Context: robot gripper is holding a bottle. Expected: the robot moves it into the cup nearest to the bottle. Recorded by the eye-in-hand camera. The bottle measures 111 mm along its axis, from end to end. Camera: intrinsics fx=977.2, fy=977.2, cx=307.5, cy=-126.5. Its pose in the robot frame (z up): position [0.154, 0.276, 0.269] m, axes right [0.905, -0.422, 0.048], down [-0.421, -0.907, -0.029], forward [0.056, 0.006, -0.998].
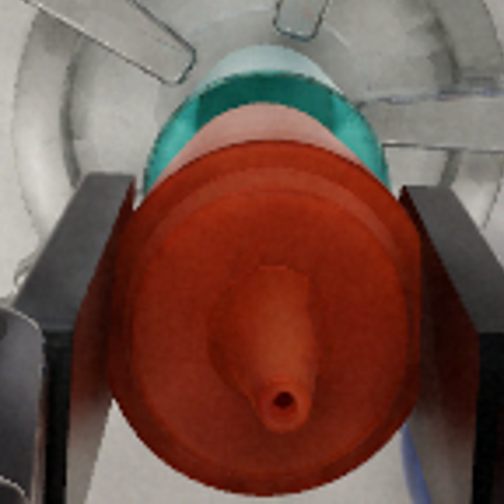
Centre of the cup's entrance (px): [267, 194]
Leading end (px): [263, 197]
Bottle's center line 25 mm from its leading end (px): [264, 219]
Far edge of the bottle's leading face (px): [265, 295]
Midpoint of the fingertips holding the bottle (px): [266, 267]
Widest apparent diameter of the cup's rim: 241 px
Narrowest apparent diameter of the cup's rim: 235 px
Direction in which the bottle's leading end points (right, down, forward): [-0.05, 0.18, 0.98]
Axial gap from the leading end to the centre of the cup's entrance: 3.4 mm
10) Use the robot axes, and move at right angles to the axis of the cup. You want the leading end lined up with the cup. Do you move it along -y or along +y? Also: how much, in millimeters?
0.7 mm -y
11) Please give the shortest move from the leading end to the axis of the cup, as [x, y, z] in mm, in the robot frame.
[0.5, -0.7, 0.0]
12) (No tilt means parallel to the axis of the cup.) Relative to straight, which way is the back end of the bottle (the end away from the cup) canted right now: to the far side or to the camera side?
Camera side
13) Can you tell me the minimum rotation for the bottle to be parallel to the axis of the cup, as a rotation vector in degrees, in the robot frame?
[8, -4, 0]
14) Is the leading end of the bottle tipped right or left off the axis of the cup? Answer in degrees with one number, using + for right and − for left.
-0.3
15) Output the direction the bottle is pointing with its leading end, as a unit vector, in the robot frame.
[-0.07, -0.14, -0.99]
